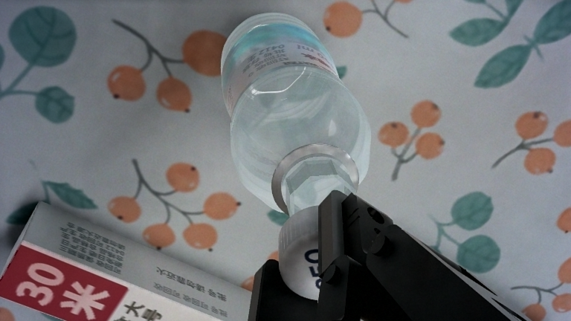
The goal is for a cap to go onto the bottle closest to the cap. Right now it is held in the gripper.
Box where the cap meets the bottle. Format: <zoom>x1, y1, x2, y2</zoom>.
<zoom>220, 120, 410, 310</zoom>
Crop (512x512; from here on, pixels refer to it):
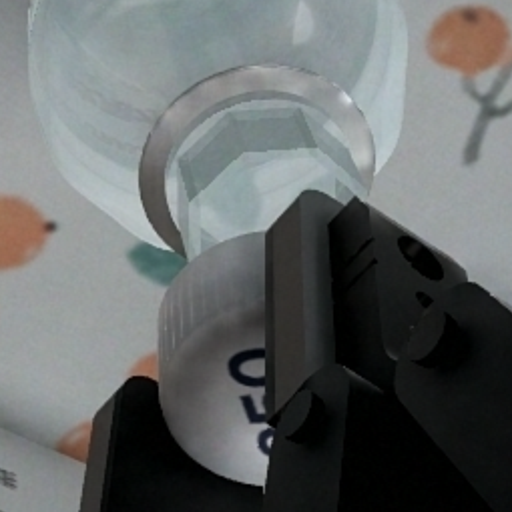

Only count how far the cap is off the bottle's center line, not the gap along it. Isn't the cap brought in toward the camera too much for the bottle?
No

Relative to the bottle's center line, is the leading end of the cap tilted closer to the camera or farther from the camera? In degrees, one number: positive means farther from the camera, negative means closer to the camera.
0

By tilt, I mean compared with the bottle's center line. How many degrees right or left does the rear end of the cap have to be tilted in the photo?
6° right.

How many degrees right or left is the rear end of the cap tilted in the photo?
6° left.
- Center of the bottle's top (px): (277, 228)
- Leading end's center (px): (273, 325)
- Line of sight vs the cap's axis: 37 degrees
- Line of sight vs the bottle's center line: 34 degrees
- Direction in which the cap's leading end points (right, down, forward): [-0.03, -0.49, 0.87]
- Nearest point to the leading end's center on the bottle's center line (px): (286, 252)
